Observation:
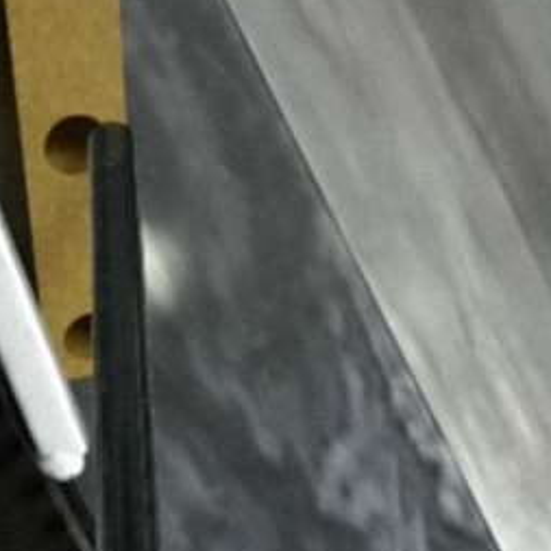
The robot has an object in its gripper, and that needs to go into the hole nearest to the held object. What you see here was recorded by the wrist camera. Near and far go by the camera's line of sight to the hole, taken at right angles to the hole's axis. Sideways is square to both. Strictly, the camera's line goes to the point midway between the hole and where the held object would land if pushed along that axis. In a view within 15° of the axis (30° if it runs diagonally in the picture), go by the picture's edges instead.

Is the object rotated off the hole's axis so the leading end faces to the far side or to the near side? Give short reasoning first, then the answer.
Leading end at (112, 143)
50 mm back along its center line: (118, 280)
If it were straight, that would be at (184, 277)
The difference has a component of 23.9 px to the near side
At about 4.21 px/mm, that's 23.9 / 4.21 = 5.7 mm
Its rear end leans asin(5.7 / 50) = 7° that way, so its leading end points to the far side
Answer: Far side

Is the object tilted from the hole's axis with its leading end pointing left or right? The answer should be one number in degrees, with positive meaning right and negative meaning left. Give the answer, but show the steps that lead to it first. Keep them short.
Leading end at (112, 143)
50 mm back along its center line: (118, 280)
If it were straight, that would be at (184, 277)
The difference has a component of 60.3 px left
At about 5.33 px/mm, that's 60.3 / 5.33 = 11.3 mm
Its rear end leans asin(11.3 / 50) = 13° that way, so its leading end points right
Answer: +13
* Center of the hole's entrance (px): (75, 145)
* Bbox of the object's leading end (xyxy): [88, 121, 136, 164]
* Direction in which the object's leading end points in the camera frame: [-0.04, -0.73, 0.68]
